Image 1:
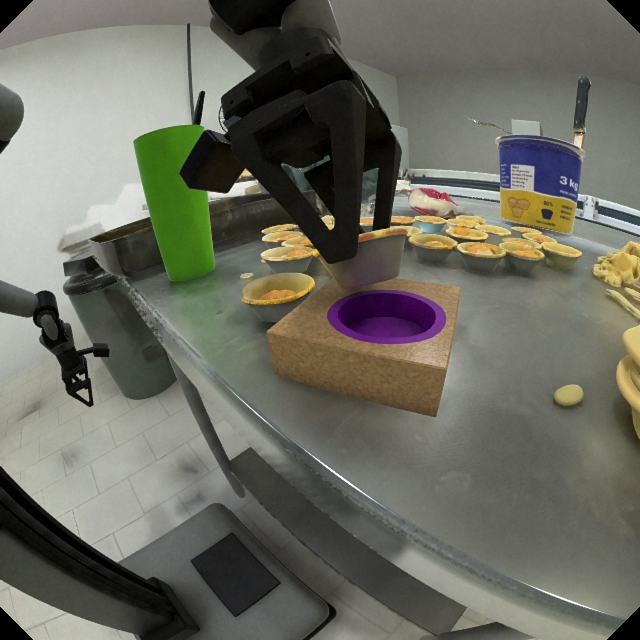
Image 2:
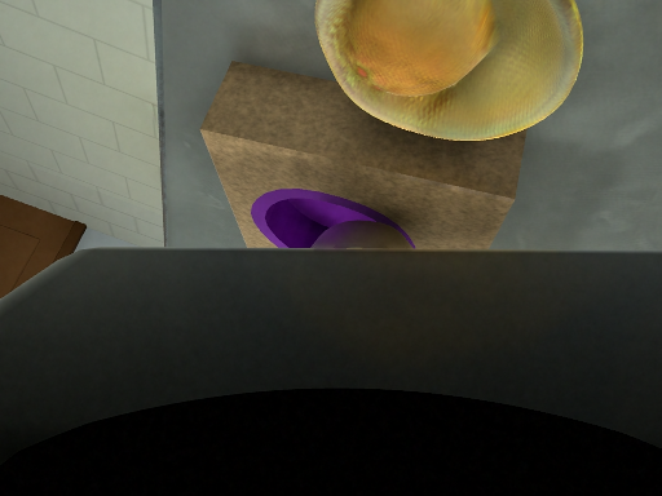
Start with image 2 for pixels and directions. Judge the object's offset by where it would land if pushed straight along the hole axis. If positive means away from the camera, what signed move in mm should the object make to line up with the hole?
+14.2 mm

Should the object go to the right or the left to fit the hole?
It should go to the left.

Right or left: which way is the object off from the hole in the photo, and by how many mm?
Right, 10.7 mm

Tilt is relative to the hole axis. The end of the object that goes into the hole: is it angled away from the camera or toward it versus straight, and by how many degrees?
Away from the camera, 22°

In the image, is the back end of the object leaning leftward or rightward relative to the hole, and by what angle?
Rightward, 12°

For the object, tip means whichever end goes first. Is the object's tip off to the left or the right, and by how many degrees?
The left, 12°
